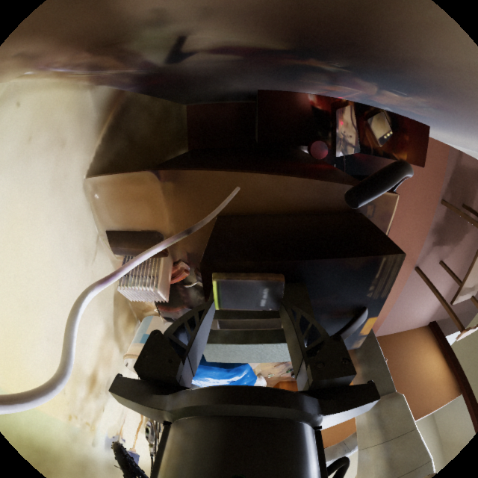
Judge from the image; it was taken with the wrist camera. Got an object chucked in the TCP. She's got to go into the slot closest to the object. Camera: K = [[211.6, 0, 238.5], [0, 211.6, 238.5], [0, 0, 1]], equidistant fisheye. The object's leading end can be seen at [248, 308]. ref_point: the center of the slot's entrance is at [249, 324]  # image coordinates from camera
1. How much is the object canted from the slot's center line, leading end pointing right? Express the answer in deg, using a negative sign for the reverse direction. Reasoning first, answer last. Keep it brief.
Leading end at [248, 308]
30 mm back along its center line: [246, 283]
If it were straight, that would be at [246, 283]
The difference has a component of 0.8 px right
At about 1.29 px/mm, that's 0.8 / 1.29 = 0.6 mm
Its back end leans asin(0.6 / 30) = 1° that way, so its leading end points left
Answer: -1
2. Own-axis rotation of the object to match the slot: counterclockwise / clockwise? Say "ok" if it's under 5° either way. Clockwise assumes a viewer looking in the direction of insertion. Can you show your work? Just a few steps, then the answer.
Across its leading end, its midline runs from [218, 308] to [278, 308]
Matched to the slot, that would run from [218, 308] to [278, 308]
So it's rolled about 0°
Answer: ok
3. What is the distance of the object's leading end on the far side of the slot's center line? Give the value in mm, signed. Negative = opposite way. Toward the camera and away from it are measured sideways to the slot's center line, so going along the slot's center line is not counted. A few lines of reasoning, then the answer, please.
Leading end at [248, 308], slot at [249, 324]
Gap along the axis ≈ 20.7 mm
Pushed straight in, it lands at [249, 323]
Its miss has a component of 1.6 px to the far side
Scale that way ≈ 0.83 px/mm
Offset = 1.6 / 0.83 = 1.9 mm
Answer: +1.9
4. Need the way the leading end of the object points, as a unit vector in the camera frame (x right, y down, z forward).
[0.06, 0.86, 0.51]
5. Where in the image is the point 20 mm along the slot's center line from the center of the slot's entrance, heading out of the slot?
[248, 310]
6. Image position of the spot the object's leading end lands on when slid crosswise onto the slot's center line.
[248, 310]
